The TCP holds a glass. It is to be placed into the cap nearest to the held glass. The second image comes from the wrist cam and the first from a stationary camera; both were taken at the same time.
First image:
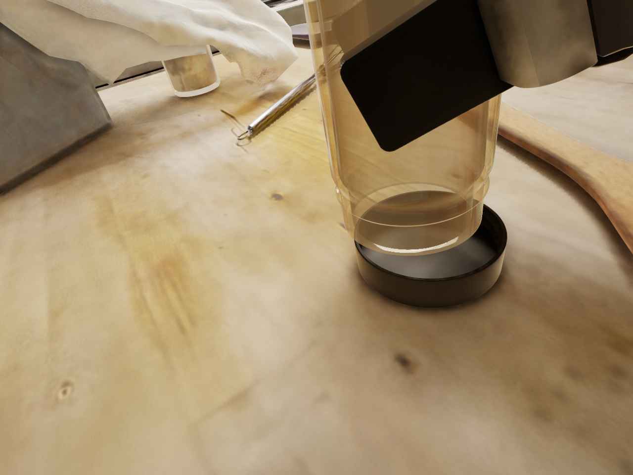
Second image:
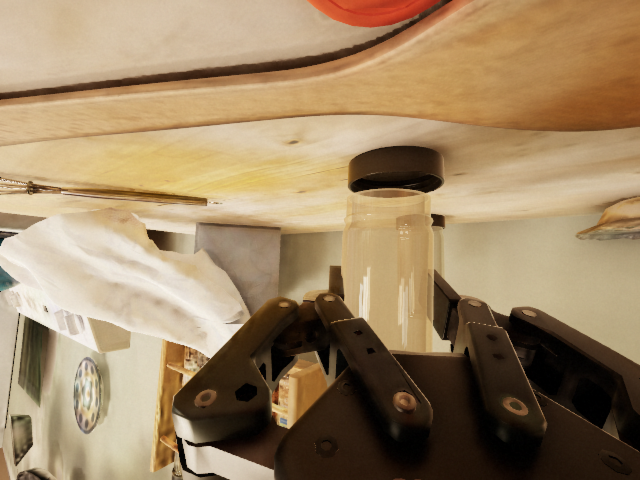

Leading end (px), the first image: (409, 213)
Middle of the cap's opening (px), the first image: (426, 229)
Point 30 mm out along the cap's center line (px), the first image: (427, 147)
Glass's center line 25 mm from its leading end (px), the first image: (407, 143)
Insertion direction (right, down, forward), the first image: [0.17, 0.78, 0.61]
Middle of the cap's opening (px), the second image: (394, 186)
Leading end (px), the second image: (387, 199)
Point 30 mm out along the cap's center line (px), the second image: (394, 242)
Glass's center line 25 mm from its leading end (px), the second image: (386, 244)
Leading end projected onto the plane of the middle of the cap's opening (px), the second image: (387, 189)
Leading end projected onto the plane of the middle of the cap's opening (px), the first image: (410, 227)
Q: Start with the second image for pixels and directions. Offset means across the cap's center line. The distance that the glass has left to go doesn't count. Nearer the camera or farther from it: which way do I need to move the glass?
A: Nearer the camera.
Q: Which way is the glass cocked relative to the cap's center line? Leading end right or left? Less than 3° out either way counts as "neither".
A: neither
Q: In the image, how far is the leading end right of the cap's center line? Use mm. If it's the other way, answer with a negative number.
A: -3.5
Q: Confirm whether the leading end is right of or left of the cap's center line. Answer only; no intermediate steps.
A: Left
